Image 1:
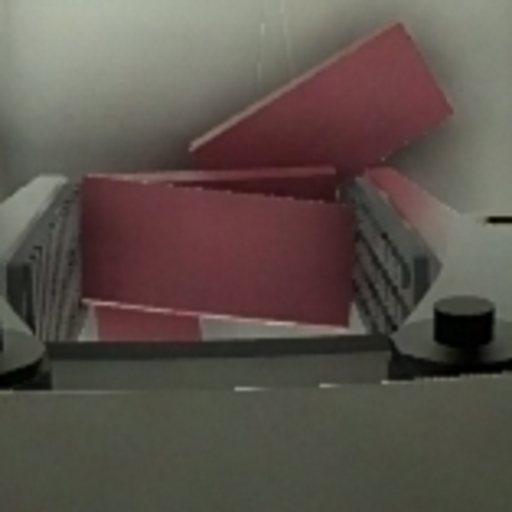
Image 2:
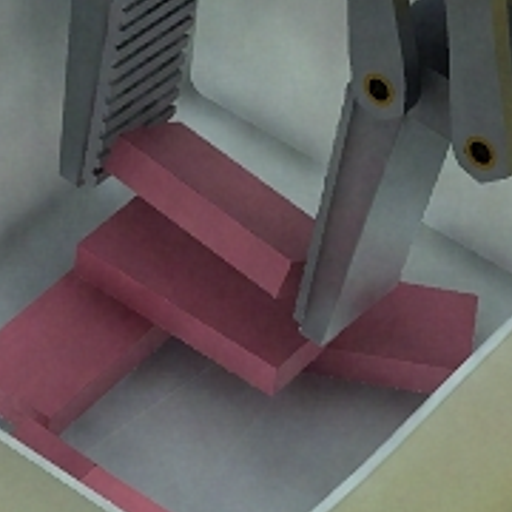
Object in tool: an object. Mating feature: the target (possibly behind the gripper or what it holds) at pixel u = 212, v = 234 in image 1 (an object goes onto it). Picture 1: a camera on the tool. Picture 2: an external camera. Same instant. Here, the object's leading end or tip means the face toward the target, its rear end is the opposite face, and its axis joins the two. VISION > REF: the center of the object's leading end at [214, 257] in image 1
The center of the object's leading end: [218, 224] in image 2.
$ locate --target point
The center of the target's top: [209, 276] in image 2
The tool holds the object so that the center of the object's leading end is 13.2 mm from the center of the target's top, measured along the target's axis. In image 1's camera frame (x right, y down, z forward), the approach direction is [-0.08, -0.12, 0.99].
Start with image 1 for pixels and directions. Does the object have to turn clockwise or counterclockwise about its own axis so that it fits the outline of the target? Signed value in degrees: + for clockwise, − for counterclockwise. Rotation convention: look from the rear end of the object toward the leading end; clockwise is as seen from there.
-8.8
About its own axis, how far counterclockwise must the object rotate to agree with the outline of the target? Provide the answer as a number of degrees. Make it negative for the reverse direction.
+8.8
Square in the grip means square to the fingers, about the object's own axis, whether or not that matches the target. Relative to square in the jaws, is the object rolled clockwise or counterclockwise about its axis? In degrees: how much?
Clockwise, 7.7°
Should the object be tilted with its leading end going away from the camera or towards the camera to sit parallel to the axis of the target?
Towards
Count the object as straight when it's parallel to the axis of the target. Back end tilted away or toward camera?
toward
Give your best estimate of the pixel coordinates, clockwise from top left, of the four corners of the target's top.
[81, 183], [338, 172], [341, 282], [91, 292]
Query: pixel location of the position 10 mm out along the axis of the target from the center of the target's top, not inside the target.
[212, 251]
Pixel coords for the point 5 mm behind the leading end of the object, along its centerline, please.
[214, 253]
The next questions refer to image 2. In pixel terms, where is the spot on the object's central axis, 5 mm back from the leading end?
[229, 200]
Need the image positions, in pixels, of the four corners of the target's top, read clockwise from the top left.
[74, 244], [144, 186], [345, 308], [277, 370]
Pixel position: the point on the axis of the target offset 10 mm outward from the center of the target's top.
[215, 236]
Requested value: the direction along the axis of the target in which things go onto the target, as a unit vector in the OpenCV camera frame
[-0.11, 0.72, 0.68]
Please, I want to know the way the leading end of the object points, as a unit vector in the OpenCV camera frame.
[-0.37, 0.86, 0.36]
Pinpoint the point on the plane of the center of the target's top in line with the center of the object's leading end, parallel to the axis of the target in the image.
[211, 277]
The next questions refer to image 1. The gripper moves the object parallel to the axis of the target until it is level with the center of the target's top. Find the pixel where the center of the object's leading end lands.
[215, 234]
